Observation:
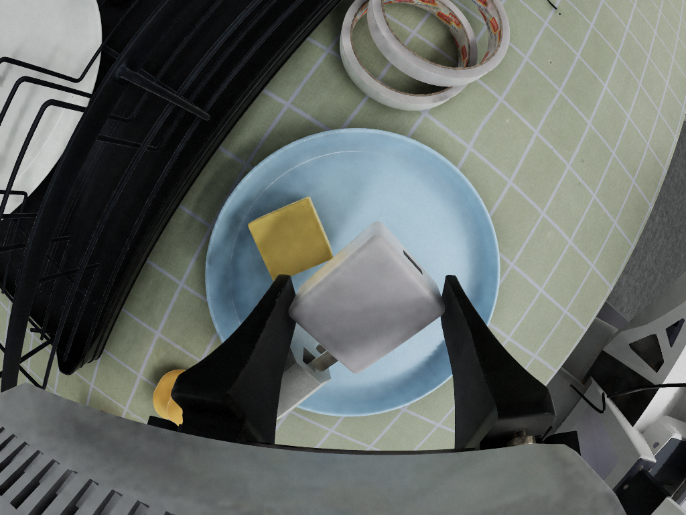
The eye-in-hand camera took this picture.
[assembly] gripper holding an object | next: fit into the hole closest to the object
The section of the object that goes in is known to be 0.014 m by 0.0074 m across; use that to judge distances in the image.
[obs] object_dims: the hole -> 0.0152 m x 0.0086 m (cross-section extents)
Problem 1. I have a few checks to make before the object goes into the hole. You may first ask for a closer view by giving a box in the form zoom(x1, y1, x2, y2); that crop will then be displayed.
zoom(290, 280, 410, 400)
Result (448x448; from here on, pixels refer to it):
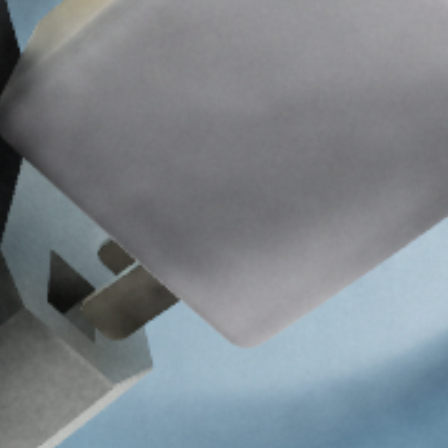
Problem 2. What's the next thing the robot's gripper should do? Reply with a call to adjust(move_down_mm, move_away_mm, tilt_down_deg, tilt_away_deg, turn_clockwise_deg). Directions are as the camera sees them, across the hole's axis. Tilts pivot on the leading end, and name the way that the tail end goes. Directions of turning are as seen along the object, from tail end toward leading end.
adjust(-2.8, -1.8, -4, 13, 0)
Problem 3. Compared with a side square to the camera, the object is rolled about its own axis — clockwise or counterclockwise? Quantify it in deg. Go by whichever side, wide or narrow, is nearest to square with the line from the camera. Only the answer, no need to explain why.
22.9° counterclockwise
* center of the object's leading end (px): (104, 295)
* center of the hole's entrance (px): (72, 294)
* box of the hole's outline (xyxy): [47, 248, 95, 343]
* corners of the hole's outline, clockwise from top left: (51, 248), (95, 288), (94, 343), (47, 301)
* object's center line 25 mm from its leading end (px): (242, 195)
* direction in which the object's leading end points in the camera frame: [-0.72, 0.62, 0.31]
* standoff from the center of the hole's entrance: 0.26 cm
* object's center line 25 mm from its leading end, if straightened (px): (244, 176)
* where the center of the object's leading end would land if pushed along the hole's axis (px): (89, 307)
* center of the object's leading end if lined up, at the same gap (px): (86, 282)
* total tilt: 13.1°
